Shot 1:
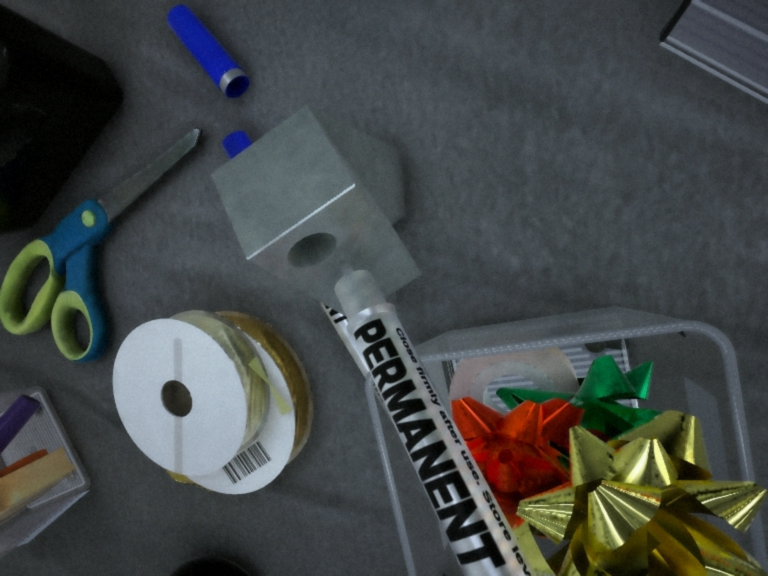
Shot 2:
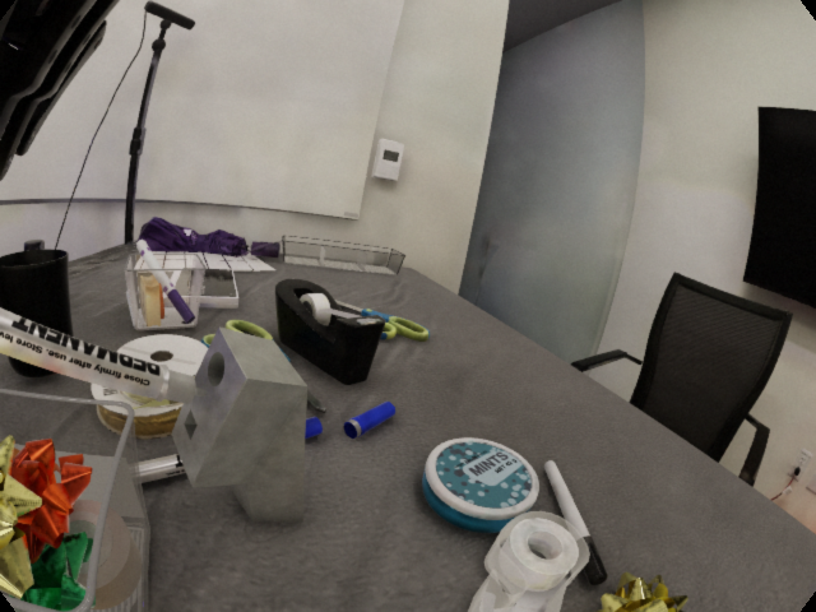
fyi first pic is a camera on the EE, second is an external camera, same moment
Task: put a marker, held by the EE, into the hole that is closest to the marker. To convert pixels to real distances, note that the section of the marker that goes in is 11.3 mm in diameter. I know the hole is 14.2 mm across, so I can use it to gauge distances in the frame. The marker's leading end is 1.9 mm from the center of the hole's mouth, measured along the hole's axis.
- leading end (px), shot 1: (342, 261)
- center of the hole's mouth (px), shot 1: (312, 250)
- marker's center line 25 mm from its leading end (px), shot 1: (377, 331)
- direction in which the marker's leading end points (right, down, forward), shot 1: [-0.41, -0.76, 0.49]
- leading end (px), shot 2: (206, 393)
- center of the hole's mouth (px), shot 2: (215, 369)
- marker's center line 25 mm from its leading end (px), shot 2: (152, 380)
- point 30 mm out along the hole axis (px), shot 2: (149, 356)
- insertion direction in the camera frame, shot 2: [0.48, 0.26, 0.84]
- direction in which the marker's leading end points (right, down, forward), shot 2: [0.43, 0.33, 0.84]
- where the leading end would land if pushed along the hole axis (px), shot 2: (209, 393)
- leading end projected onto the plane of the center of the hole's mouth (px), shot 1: (339, 256)
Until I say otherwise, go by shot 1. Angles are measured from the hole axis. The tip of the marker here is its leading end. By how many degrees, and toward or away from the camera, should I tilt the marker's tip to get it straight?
5 degrees, toward the camera.
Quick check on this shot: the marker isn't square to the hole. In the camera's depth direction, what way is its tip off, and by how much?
Away from the camera, 5°
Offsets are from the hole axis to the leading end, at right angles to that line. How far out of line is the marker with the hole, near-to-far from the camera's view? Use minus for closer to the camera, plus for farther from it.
+9.1 mm
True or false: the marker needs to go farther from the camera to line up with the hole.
False
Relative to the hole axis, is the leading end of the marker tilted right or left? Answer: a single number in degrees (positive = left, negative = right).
-2
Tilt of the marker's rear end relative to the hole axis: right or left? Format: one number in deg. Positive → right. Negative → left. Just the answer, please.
-2
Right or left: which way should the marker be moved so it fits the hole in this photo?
left
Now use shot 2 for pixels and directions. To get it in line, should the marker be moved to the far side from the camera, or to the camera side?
To the camera side, 3.2 mm.
